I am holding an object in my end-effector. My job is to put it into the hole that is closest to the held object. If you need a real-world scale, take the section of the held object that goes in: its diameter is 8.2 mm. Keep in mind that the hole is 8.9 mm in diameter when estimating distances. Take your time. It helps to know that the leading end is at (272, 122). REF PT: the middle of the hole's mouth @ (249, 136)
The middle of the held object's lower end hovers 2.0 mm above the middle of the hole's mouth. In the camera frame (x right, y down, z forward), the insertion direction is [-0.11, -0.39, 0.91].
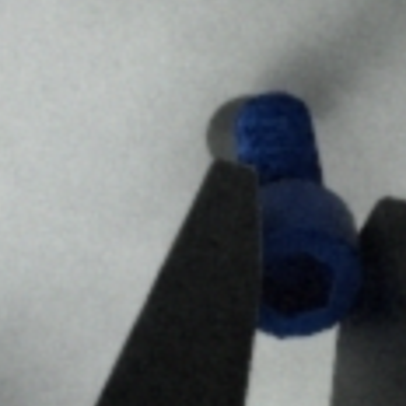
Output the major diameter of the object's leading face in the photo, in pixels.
77 px

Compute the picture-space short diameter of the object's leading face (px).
66 px

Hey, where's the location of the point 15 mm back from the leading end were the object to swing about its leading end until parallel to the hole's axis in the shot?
(292, 172)

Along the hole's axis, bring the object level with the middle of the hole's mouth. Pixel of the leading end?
(270, 116)

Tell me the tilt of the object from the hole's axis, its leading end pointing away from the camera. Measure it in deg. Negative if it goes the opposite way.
-11

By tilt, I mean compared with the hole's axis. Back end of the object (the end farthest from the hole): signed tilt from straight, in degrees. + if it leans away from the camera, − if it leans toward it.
11°

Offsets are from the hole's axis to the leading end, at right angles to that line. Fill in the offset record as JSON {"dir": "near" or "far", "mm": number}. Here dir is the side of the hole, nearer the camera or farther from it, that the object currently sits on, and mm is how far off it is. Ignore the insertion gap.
{"dir": "near", "mm": 1}

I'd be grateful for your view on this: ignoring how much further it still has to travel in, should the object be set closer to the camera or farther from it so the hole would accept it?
farther

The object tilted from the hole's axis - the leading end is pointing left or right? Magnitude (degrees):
right, 7 deg

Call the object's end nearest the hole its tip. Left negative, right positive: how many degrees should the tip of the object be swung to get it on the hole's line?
-7°
